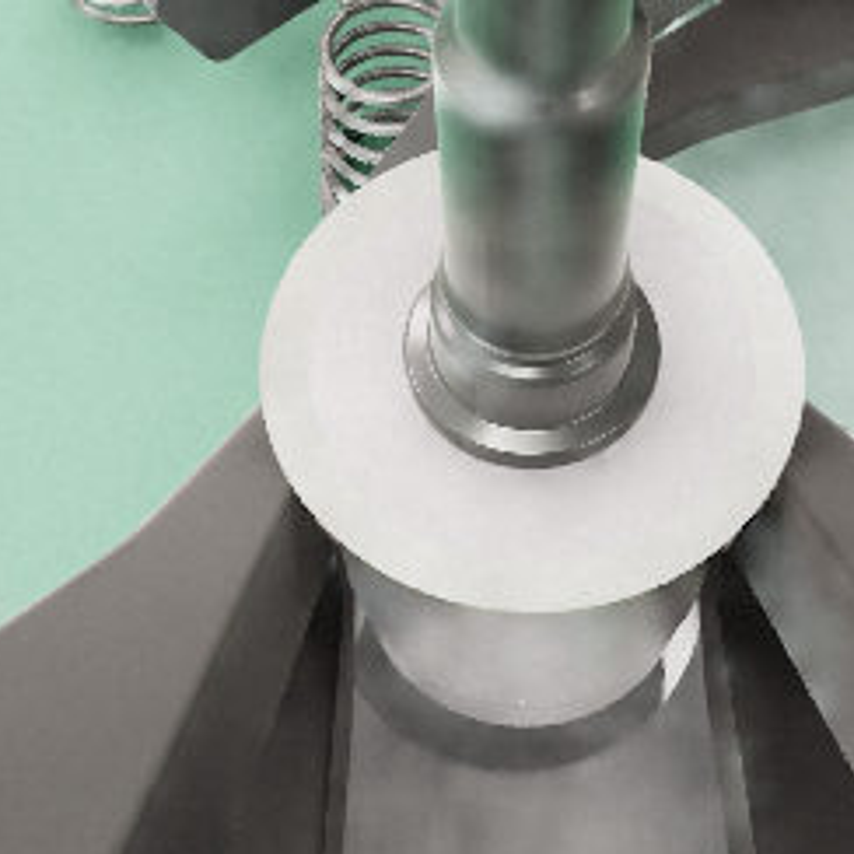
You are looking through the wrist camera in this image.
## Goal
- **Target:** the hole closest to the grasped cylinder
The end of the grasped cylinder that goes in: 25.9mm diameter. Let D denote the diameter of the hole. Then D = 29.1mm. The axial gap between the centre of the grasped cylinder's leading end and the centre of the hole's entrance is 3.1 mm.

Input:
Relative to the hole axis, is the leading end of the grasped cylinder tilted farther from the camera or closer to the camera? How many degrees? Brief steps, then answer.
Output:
If it were straight, the grasped cylinder would be seen about 18° from end-on
It's seen about 22° from end-on
Its top leans 22 - 18 = 4° farther from the camera, so its leading end points closer to the camera
=> 4 degrees closer
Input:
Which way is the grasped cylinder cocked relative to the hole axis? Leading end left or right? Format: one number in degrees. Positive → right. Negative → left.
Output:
1
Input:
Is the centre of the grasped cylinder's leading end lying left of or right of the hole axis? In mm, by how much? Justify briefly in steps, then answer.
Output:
Leading end at (524, 571), hole at (513, 584)
Gap along the axis ≈ 3.1 mm
Pushed straight in, it lands at (523, 583)
Its miss has a component of 9.2 px right
Scale that way ≈ 12.88 px/mm
Offset = 9.2 / 12.88 = 0.7 mm
=> 0.7 mm right
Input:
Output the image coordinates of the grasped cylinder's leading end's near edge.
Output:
(514, 727)
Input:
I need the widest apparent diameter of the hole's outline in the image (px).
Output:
376
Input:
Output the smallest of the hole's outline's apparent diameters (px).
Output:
358
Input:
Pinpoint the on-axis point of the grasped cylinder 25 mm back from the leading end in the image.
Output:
(529, 418)
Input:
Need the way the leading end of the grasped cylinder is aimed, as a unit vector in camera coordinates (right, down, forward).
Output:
[0.02, 0.41, 0.91]
